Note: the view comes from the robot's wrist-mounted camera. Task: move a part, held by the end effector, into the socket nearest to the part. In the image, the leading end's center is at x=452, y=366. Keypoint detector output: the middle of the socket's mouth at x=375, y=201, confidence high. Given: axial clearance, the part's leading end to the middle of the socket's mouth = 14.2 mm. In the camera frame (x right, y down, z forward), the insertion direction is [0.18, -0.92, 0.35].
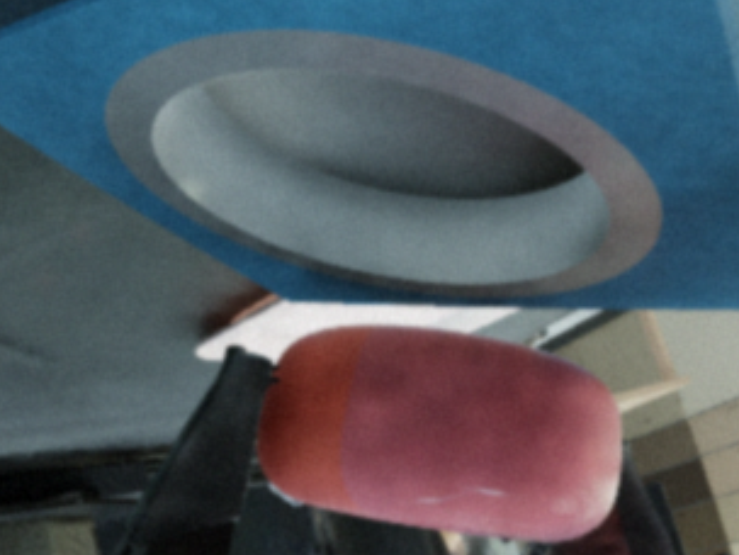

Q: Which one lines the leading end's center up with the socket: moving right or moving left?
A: left
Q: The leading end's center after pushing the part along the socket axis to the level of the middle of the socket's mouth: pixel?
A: x=466, y=286
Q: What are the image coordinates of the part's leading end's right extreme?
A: x=600, y=390
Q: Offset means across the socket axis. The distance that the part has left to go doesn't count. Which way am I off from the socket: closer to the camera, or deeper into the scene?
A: Deeper into the scene.
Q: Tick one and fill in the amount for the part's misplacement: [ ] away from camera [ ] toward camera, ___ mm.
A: Away from camera, 29 mm
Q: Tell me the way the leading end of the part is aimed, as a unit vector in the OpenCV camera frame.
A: [0.16, -0.92, 0.37]
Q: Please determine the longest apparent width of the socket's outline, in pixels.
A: 465 px
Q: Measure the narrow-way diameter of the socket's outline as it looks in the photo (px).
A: 192 px
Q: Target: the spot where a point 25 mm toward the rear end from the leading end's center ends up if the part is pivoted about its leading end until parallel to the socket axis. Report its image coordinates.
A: x=425, y=514
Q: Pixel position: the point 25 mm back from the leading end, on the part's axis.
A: x=428, y=515
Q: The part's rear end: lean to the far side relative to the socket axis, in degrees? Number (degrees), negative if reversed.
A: -1
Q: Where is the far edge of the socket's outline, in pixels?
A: x=374, y=274
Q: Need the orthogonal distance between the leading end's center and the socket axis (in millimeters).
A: 33 mm
